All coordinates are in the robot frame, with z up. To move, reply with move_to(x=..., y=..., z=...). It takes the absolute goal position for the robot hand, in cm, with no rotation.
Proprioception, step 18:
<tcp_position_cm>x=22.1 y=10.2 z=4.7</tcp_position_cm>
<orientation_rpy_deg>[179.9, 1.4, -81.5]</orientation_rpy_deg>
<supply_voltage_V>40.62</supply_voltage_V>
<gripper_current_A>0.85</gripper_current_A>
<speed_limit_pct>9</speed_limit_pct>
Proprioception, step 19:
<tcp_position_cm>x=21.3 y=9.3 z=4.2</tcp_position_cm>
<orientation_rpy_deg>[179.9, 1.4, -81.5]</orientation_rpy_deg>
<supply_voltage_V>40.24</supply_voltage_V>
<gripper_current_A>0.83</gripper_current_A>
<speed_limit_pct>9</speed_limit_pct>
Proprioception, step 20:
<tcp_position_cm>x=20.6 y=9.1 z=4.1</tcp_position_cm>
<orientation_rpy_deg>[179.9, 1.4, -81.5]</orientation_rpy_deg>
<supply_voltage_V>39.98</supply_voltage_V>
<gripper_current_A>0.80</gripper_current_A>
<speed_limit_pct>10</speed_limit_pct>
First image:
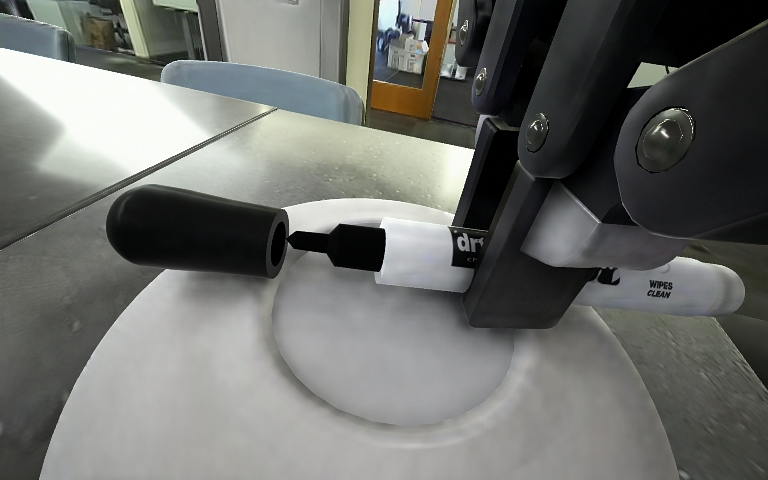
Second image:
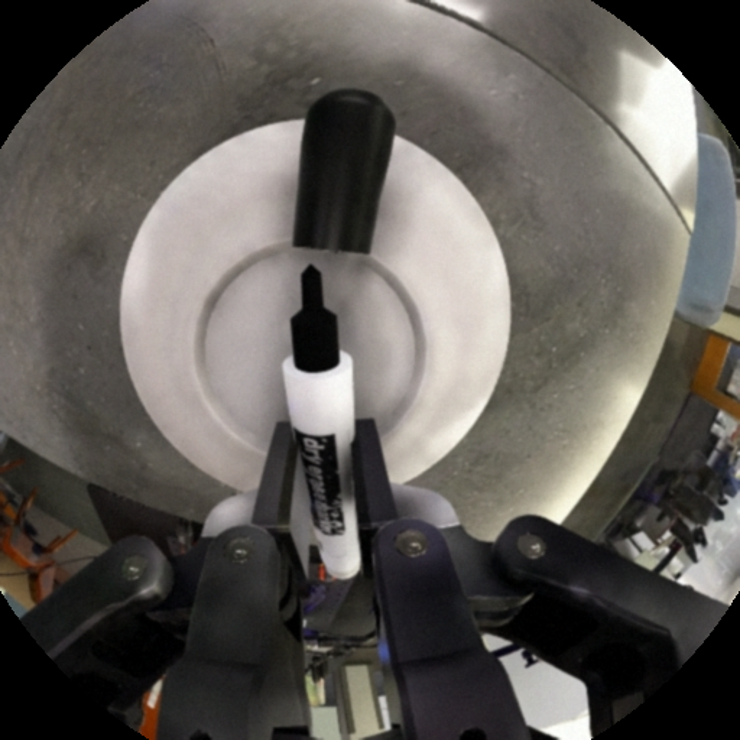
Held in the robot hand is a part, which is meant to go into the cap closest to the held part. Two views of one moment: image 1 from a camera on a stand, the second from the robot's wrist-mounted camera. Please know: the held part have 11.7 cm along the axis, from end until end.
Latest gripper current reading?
0.80 A
